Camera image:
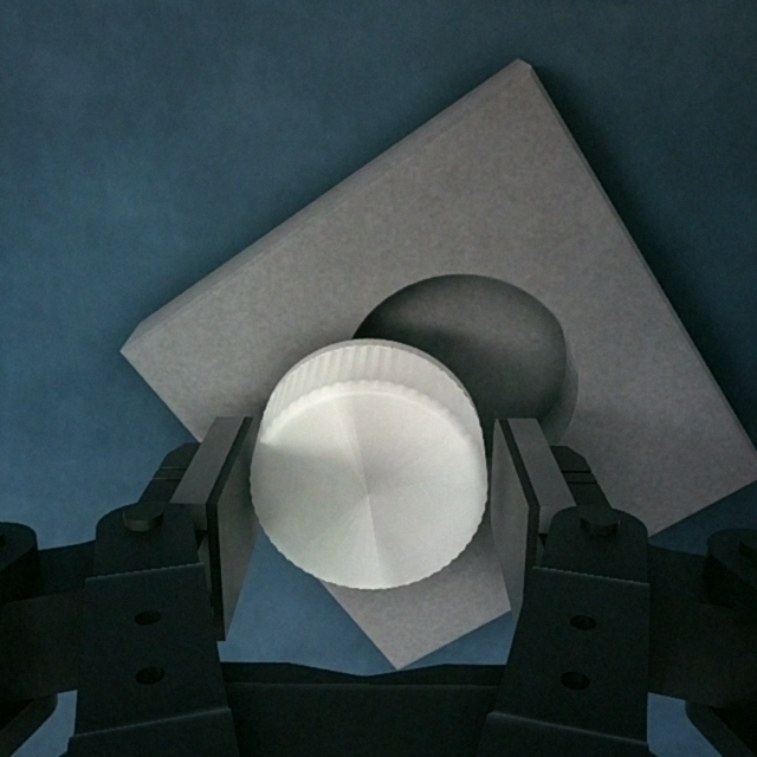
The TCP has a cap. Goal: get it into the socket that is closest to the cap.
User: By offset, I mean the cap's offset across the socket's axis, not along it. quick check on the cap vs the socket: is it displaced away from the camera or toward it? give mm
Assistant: away from the camera, 7.9 mm
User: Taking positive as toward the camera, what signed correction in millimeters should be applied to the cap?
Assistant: +7.9 mm
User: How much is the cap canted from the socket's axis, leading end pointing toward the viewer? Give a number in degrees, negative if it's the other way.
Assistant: -1
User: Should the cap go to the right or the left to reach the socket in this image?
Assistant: The right
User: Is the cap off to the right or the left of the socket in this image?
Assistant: The left
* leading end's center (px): (371, 441)
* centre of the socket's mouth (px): (459, 389)
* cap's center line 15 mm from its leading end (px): (369, 482)
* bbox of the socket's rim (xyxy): [340, 273, 578, 492]
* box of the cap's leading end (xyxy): [262, 338, 481, 535]
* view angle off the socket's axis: 25°
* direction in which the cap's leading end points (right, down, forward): [0.02, -0.40, 0.92]
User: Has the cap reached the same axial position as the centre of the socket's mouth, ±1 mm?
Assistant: no
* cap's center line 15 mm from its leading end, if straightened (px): (370, 483)
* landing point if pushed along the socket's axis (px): (372, 433)
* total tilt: 1°
